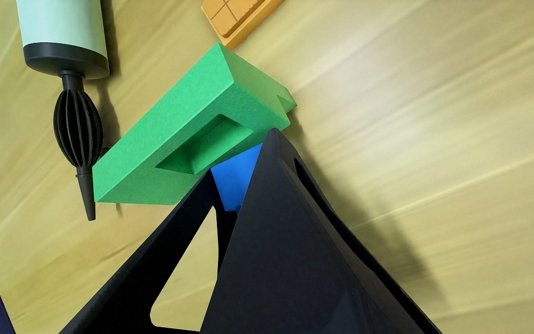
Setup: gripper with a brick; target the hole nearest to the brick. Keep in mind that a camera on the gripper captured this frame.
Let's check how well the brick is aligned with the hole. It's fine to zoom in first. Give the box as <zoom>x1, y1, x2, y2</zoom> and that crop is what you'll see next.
<zoom>90, 10, 380, 300</zoom>
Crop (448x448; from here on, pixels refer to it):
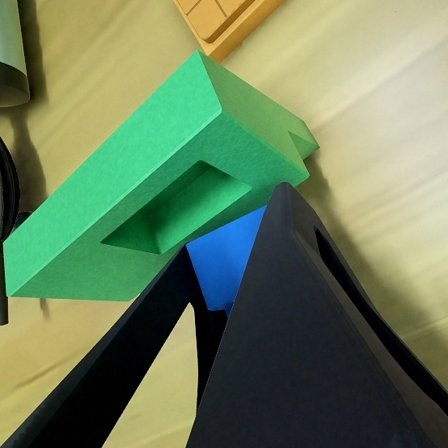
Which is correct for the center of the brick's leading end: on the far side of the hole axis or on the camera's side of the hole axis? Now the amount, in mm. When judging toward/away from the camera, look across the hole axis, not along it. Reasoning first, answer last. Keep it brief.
Leading end at (245, 225), hole at (177, 214)
Gap along the axis ≈ 4.0 mm
Pushed straight in, it lands at (240, 214)
Its miss has a component of 19.1 px away from the camera
Scale that way ≈ 1.88 px/mm
Offset = 19.1 / 1.88 = 10.2 mm
Answer: 10.2 mm to the far side
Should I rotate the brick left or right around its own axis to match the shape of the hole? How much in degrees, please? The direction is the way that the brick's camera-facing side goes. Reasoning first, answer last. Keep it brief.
Across its leading end, its midline runs from (197, 248) to (295, 201)
Matched to the hole, that would run from (205, 250) to (290, 198)
So it's rolled about 15° right
Answer: 15° left
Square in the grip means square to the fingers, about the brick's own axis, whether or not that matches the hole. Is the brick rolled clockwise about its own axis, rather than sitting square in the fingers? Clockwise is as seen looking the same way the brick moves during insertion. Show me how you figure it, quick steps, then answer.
Across its leading end, its midline runs from (197, 248) to (295, 201)
Square in the fingers, that would run from (204, 250) to (290, 198)
So it's rolled about 15° clockwise
Answer: yes
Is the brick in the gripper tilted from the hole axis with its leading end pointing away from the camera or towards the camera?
towards
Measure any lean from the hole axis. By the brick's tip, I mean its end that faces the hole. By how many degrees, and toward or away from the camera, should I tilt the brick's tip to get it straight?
8 degrees, away from the camera.
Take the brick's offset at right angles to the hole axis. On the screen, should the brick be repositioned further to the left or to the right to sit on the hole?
It should be repositioned further to the left.
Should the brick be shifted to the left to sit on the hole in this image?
Yes
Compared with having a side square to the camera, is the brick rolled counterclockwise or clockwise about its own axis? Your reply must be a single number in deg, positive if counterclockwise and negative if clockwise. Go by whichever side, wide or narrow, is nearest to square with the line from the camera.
12
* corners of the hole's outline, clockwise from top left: (98, 243), (200, 159), (253, 187), (161, 254)
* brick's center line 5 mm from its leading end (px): (251, 241)
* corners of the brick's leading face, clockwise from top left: (184, 244), (289, 193), (300, 209), (208, 252)
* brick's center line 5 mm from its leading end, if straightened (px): (250, 240)
